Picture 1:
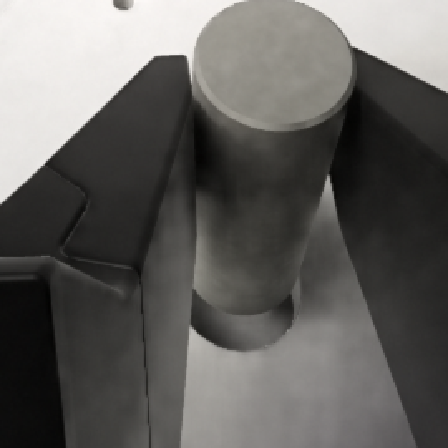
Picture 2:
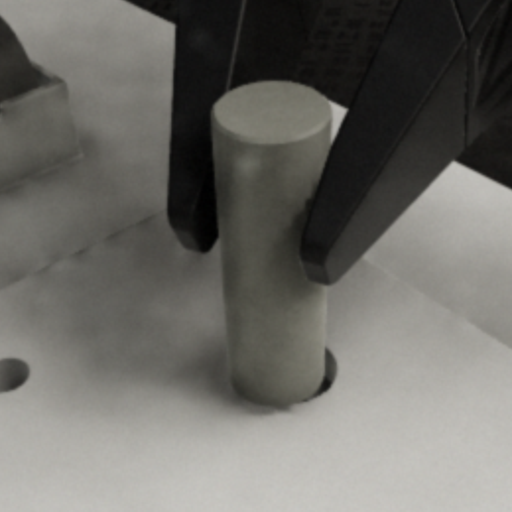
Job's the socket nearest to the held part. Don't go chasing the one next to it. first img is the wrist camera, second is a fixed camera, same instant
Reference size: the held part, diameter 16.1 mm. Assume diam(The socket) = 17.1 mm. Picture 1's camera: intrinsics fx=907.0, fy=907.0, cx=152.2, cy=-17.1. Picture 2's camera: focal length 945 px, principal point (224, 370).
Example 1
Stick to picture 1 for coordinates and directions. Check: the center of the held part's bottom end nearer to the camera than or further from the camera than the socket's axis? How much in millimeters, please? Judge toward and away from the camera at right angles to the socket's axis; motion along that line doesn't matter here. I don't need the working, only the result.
Further, 3.3 mm

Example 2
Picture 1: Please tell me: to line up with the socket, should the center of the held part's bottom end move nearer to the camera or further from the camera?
Nearer

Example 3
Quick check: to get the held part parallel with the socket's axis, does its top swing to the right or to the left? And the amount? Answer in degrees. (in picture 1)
Right, 2°

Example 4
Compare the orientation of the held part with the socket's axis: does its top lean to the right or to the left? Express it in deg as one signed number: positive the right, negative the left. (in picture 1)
-2
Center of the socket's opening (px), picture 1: (239, 286)
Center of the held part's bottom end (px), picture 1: (241, 259)
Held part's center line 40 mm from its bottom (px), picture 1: (266, 108)
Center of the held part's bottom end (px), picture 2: (276, 374)
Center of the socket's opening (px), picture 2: (286, 368)
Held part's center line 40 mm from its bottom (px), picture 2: (272, 170)
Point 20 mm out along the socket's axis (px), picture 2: (282, 275)
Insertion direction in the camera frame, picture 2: [0.07, 0.73, 0.68]
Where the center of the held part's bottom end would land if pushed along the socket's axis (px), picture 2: (276, 380)
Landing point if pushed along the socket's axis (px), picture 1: (240, 263)

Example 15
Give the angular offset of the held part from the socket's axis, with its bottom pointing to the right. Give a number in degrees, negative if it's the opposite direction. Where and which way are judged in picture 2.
-1

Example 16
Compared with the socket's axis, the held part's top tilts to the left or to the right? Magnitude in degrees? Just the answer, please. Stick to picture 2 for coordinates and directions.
Right, 1°
